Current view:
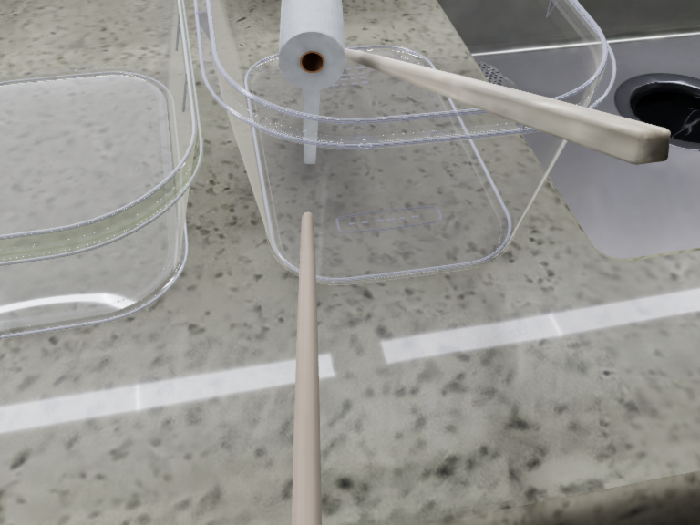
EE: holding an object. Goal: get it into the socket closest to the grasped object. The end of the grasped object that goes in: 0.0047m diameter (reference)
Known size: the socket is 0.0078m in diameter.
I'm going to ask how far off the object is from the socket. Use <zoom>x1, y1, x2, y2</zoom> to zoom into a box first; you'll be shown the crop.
<zoom>90, 0, 410, 320</zoom>
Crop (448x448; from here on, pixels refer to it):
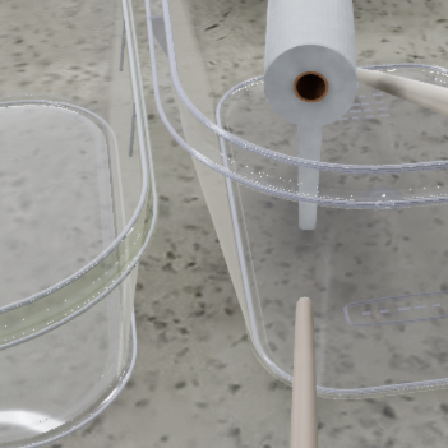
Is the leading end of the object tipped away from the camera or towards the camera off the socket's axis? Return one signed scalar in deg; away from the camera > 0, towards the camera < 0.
0.8
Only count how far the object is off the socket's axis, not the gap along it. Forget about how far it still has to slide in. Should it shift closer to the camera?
No
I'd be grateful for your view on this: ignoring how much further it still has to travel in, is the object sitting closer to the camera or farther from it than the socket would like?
closer
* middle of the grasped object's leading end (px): (304, 300)
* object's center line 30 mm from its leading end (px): (304, 410)
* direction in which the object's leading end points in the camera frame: [-0.04, -0.72, 0.69]
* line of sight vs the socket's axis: 31.2°
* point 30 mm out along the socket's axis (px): (311, 153)
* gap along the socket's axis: 85 mm
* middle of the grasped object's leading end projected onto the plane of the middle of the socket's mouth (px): (304, 79)
